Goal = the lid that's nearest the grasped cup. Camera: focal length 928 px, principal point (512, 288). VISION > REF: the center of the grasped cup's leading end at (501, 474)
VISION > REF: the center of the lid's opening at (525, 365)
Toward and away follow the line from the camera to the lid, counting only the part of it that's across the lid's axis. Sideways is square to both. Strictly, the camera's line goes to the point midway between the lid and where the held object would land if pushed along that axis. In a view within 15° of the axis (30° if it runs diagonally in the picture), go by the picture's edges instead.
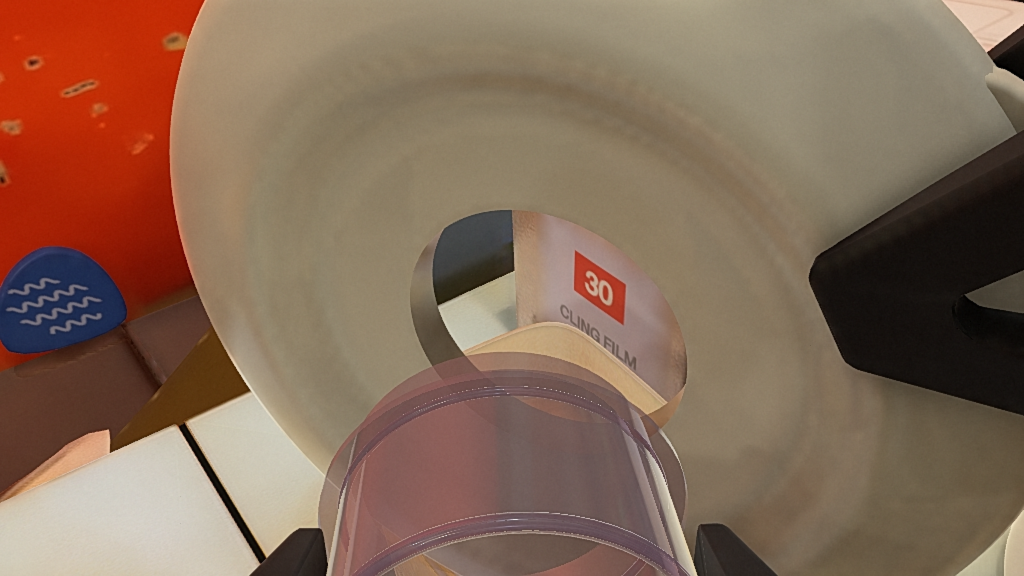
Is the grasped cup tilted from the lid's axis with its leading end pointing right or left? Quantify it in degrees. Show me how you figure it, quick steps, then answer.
Leading end at (501, 474)
10 mm back along its center line: (505, 530)
If it were straight, that would be at (468, 529)
The difference has a component of 31.6 px right
At about 8.09 px/mm, that's 31.6 / 8.09 = 3.9 mm
Its back end leans asin(3.9 / 10) = 23° that way, so its leading end points left
Answer: 23° left
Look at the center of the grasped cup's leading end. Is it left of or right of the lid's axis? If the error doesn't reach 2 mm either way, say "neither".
Right
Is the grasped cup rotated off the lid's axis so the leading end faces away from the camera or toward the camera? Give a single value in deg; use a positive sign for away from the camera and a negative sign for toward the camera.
15
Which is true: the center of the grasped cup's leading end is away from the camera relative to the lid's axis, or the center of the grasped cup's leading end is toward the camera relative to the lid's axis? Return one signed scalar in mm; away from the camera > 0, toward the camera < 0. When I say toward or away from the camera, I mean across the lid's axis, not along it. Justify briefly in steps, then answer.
Leading end at (501, 474), lid at (525, 365)
Gap along the axis ≈ 17.1 mm
Pushed straight in, it lands at (548, 393)
Its miss has a component of 11.2 px away from the camera
Scale that way ≈ 4.77 px/mm
Offset = 11.2 / 4.77 = 2.3 mm
Answer: 2.3
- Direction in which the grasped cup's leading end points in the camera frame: [-0.06, -0.53, 0.85]
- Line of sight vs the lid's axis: 46°
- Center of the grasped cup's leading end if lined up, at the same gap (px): (474, 443)
